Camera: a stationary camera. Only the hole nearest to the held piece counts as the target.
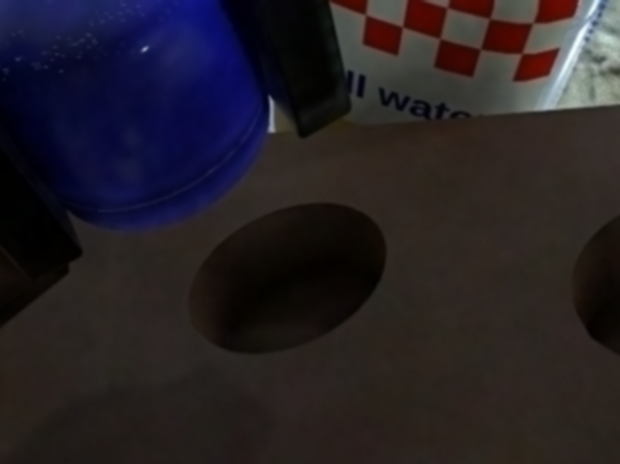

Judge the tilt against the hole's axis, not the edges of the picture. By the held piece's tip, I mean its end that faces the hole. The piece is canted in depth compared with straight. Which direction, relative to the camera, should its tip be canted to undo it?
Toward the camera
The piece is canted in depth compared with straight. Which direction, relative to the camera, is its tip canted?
Away from the camera
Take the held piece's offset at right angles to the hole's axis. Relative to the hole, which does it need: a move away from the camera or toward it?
away
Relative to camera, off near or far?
Near
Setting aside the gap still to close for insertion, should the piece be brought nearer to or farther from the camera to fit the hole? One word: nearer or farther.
farther
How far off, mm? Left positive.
7.3 mm
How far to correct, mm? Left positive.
-7.3 mm
